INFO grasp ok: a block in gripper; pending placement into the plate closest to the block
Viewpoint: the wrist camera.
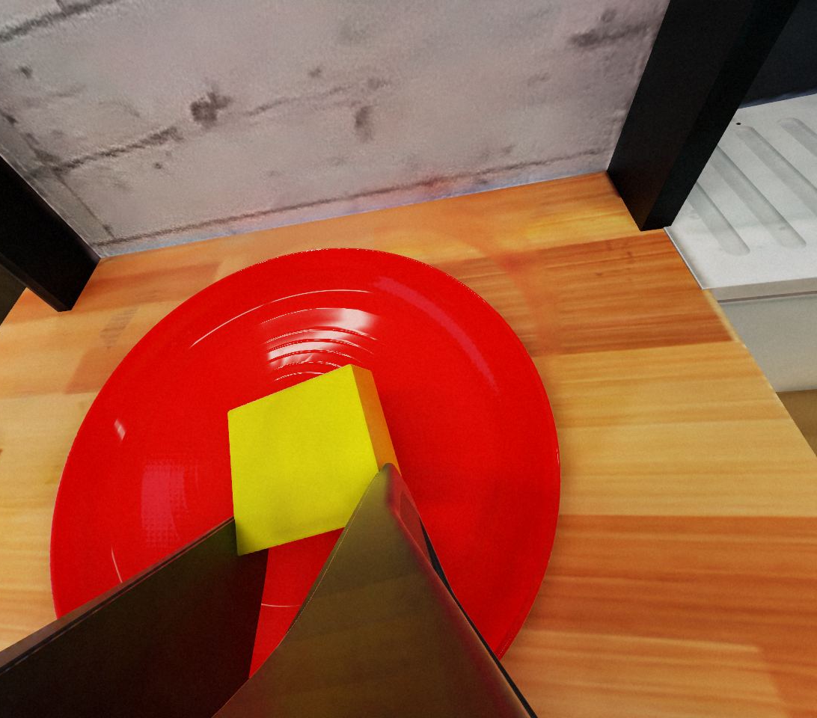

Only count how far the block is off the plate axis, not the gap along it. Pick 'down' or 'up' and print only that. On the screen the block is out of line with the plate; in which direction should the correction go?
up
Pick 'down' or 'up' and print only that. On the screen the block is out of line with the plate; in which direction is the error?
down
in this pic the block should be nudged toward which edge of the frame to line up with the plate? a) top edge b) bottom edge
a
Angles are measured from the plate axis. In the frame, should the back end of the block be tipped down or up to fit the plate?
up
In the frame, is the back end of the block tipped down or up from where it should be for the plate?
down
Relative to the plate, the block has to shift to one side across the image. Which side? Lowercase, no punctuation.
left
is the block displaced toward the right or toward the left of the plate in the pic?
toward the right
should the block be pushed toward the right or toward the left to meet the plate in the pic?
toward the left
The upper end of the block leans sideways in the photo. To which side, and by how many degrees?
Left, 8.4°
